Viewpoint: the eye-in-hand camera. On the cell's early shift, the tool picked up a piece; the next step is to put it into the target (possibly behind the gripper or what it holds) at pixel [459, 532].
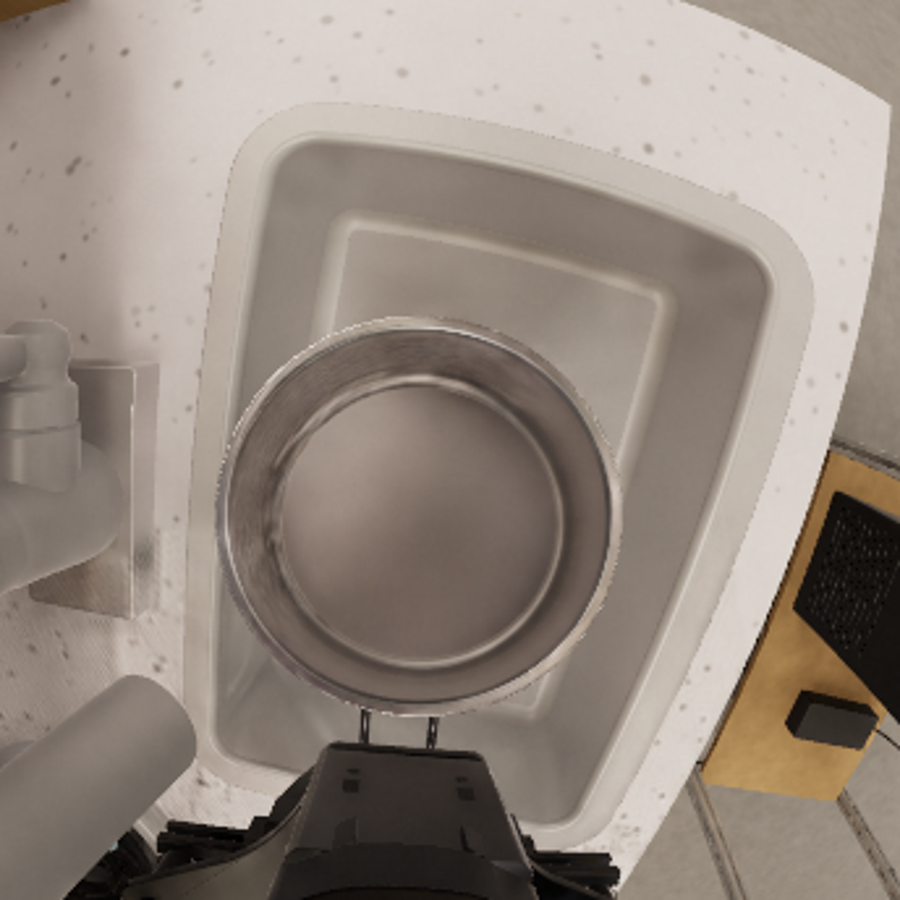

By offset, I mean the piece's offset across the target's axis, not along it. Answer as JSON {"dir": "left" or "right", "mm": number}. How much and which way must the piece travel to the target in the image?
{"dir": "right", "mm": 12}
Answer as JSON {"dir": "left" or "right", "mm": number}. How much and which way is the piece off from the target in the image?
{"dir": "left", "mm": 12}
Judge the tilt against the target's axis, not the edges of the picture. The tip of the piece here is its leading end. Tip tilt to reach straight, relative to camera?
21° toward the camera.
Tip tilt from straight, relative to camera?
21° away from the camera.
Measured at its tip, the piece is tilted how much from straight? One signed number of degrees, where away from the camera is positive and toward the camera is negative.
+21°
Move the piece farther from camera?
Yes
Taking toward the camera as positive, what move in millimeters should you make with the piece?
-9 mm
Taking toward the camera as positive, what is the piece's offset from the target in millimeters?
9 mm
